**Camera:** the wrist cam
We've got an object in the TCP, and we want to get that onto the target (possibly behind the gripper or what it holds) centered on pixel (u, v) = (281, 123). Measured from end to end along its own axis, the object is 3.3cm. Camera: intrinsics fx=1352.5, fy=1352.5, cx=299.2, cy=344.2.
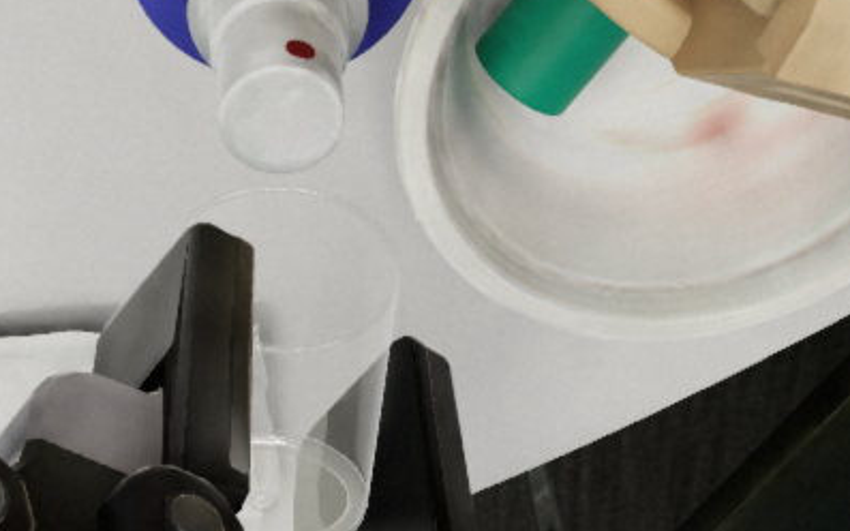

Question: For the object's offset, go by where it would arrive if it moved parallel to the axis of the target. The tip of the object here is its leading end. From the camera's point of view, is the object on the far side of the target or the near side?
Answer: The near side
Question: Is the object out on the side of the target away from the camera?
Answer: No
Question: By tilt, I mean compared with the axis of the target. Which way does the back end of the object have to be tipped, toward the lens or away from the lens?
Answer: Toward the lens
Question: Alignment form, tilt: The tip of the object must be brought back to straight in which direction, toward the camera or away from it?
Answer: The tip must be brought back 6° away from the camera.
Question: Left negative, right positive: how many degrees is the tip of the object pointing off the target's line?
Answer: 5°
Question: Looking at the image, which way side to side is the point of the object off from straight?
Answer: Right
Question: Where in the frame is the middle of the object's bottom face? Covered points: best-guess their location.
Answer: [282, 271]
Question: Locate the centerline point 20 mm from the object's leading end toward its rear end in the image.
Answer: [271, 402]
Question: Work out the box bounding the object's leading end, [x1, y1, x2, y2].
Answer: [165, 181, 400, 349]
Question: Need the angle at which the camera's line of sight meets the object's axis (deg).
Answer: 45
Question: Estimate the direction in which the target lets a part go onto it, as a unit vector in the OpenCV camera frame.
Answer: [-0.03, -0.67, 0.75]
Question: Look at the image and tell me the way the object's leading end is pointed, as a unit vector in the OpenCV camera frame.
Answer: [0.05, -0.74, 0.67]
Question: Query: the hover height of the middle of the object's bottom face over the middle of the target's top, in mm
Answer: 34.9
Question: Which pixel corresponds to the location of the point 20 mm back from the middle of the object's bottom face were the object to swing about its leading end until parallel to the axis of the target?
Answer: [286, 389]
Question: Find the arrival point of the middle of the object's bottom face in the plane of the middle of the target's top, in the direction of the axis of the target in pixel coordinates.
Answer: [277, 110]
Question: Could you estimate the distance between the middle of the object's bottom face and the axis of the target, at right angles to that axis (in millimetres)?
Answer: 2.1
